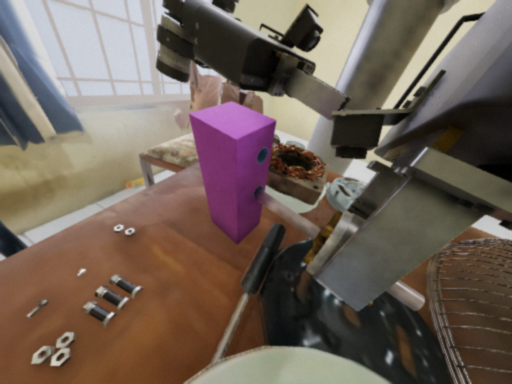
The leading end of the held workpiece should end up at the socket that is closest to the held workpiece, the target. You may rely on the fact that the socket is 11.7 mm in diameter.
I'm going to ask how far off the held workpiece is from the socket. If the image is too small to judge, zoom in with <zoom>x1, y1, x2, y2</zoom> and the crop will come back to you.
<zoom>210, 140, 310, 240</zoom>
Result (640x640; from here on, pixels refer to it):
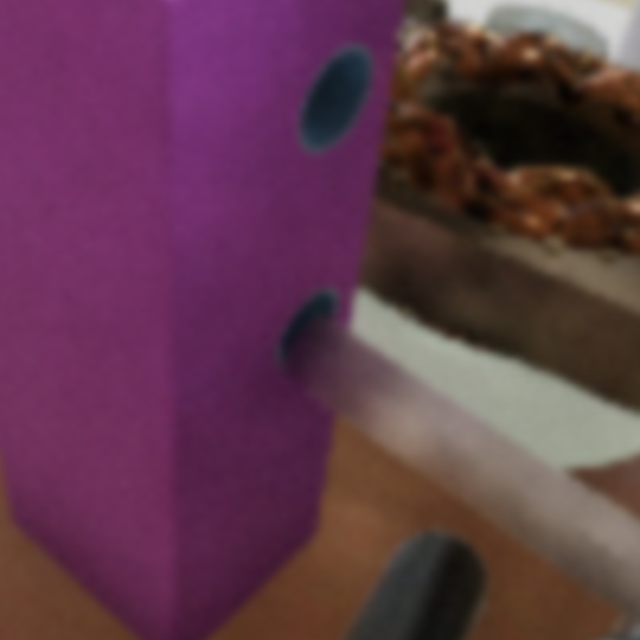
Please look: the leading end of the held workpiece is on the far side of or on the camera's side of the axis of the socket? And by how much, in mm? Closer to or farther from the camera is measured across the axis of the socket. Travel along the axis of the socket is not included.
far side, 2 mm
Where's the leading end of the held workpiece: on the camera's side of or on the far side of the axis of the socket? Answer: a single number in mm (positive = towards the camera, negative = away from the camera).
-2
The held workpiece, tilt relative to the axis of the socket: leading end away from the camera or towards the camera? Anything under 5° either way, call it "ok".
ok
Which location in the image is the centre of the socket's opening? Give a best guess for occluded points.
(308, 329)
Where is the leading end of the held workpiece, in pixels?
(306, 347)
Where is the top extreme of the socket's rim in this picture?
(333, 292)
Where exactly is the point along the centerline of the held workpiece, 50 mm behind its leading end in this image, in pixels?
(633, 568)
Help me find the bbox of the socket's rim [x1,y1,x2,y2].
[279, 291, 336, 366]
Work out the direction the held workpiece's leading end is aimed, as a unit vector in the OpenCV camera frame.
[-0.76, -0.51, 0.41]
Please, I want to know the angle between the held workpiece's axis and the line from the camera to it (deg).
67°
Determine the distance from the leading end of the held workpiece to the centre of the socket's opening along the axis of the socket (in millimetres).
0 mm
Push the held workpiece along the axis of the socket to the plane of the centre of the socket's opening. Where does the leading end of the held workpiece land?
(304, 345)
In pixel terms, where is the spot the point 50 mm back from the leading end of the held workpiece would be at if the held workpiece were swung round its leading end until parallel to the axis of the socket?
(631, 571)
